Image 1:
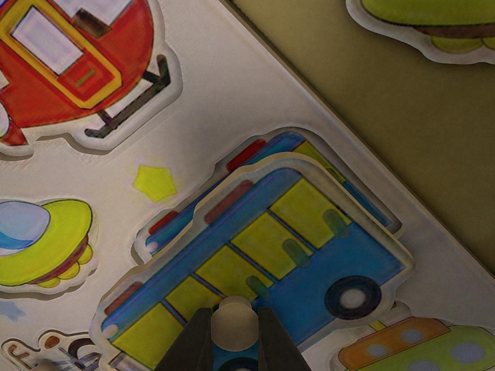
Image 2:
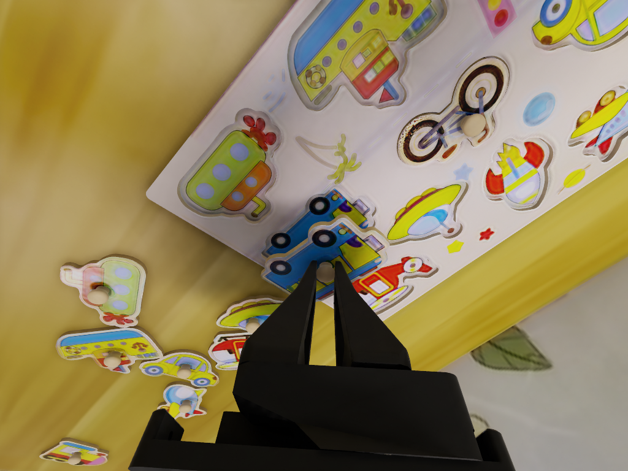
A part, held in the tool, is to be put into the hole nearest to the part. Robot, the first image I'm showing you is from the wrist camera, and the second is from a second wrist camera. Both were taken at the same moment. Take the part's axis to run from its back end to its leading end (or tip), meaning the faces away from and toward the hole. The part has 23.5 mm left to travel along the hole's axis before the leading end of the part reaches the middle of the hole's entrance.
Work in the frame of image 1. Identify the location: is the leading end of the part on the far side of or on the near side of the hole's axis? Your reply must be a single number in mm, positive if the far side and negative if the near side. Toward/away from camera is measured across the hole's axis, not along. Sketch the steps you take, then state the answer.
Image 1: leading end at (237, 303), hole at (248, 250)
Image 2: leading end at (325, 261), hole at (321, 235)
Let g be the gap along the axis, d the offset away from image 1's camera, and s the offset to the right in image 1
s ≈ 0.7 mm
In image 1 it looks 13.3 mm out along the axis: 0.67 g + 0.75 d = 13.3
In image 2 it looks 15.8 mm out along the axis: 0.58 g - 0.73 d - 0.35 s = 15.8
Solving: g = 23.5 mm, d = -3.3 mm
=> -3.3
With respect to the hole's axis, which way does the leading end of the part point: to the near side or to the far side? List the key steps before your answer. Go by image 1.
If it were straight, the part would be seen about 48° from end-on
It's seen about 40° from end-on
Its back end leans 48 - 40 = 8° to the near side, so its leading end points to the far side
=> far side
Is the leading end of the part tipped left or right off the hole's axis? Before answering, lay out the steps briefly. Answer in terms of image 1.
Leading end at (237, 303)
10 mm back along its center line: (236, 332)
If it were straight, that would be at (229, 335)
The difference has a component of 6.4 px right
At about 4.35 px/mm, that's 6.4 / 4.35 = 1.5 mm
Its back end leans asin(1.5 / 10) = 9° that way, so its leading end points left
=> left
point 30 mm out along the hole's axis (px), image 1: (227, 331)
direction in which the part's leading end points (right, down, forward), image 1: [0.00, -0.44, 0.90]
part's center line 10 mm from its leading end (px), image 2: (324, 273)
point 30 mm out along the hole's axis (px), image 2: (329, 263)
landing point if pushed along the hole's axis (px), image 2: (319, 239)
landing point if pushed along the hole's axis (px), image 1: (252, 243)
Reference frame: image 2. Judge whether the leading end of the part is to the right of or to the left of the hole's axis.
left
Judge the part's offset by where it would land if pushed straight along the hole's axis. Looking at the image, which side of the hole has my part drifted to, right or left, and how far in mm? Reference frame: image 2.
Left, 2.0 mm
